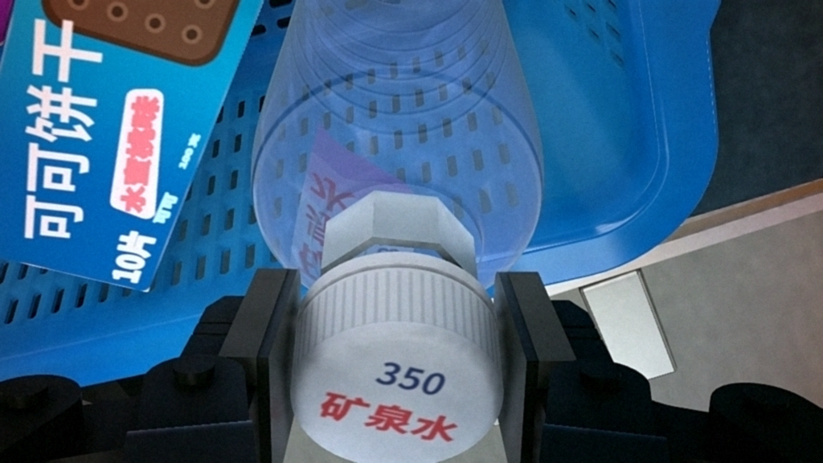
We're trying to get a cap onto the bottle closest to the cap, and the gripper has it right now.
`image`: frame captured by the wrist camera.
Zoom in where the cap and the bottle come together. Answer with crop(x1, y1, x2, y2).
crop(260, 100, 600, 440)
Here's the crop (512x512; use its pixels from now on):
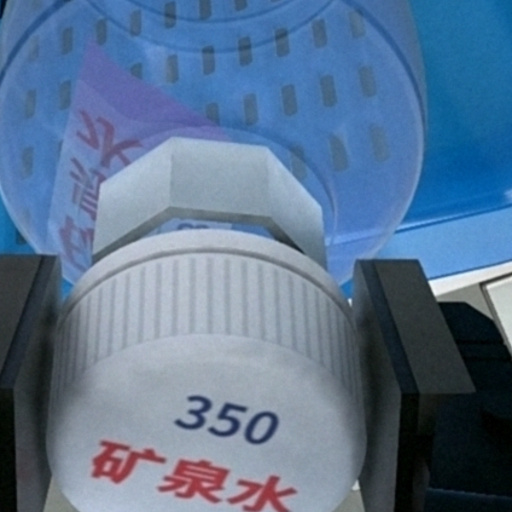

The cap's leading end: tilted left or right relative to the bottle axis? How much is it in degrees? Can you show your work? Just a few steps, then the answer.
Leading end at (206, 341)
10 mm back along its center line: (206, 409)
If it were straight, that would be at (206, 405)
The difference has a component of 0.4 px right
At about 9.6 px/mm, that's 0.4 / 9.6 = 0.0 mm
Its rear end leans asin(0.0 / 10) = 0° that way
So: 0 degrees

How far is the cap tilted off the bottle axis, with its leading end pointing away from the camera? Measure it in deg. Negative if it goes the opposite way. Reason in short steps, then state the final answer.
Leading end at (206, 341)
10 mm back along its center line: (206, 409)
If it were straight, that would be at (206, 405)
The difference has a component of 4.3 px away from the camera
At about 6.97 px/mm, that's 4.3 / 6.97 = 0.6 mm
Its rear end leans asin(0.6 / 10) = 3° that way, so its leading end points towards the camera
So: -3

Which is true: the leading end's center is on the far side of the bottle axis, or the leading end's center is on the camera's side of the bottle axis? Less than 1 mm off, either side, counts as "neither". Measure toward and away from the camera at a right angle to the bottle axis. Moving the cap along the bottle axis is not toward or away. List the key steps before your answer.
Leading end at (206, 341), bottle at (205, 305)
Gap along the axis ≈ 2.2 mm
Pushed straight on, it lands at (206, 328)
Its miss has a component of 22.9 px away from the camera
Scale that way ≈ 6.92 px/mm
Offset = 22.9 / 6.92 = 3.3 mm
So: Far side
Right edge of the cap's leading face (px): (356, 341)
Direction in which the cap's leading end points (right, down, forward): [-0.01, -0.63, 0.77]
